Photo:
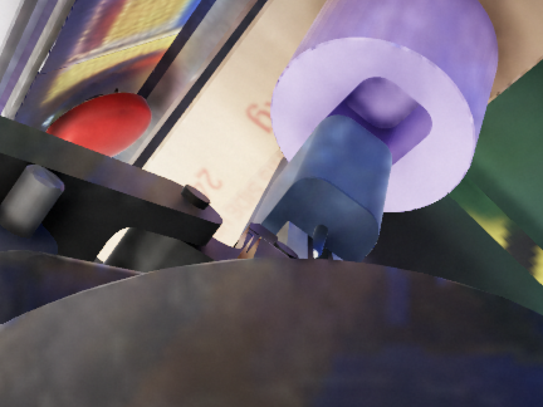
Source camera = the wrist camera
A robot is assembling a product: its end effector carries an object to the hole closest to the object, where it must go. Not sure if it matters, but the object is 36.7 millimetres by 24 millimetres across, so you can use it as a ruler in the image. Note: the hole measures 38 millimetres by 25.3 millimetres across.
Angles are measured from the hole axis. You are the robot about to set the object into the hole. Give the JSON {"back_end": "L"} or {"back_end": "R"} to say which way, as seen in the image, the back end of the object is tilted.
{"back_end": "R"}
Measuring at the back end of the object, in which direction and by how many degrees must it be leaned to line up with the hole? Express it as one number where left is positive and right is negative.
+2.3°
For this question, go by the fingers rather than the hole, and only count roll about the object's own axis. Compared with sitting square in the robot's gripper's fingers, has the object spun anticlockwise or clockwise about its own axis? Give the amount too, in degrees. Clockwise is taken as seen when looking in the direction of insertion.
anticlockwise, 0.3°
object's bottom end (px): [329, 176]
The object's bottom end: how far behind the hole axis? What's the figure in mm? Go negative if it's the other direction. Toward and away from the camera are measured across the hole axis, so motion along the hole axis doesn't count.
+5.3
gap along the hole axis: 18.9 mm
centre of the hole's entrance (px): [368, 133]
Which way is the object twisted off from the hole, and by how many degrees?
Counterclockwise, 4.0°
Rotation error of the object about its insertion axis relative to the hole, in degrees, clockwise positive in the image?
-4.0
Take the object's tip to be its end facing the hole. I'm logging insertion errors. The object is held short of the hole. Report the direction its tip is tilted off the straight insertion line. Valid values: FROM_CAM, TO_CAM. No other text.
FROM_CAM
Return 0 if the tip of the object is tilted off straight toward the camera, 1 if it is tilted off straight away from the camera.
1
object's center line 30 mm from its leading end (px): [314, 220]
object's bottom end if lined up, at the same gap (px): [352, 171]
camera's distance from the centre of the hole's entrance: 24.5 cm
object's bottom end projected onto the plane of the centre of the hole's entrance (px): [347, 138]
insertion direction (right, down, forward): [0.32, -0.67, 0.67]
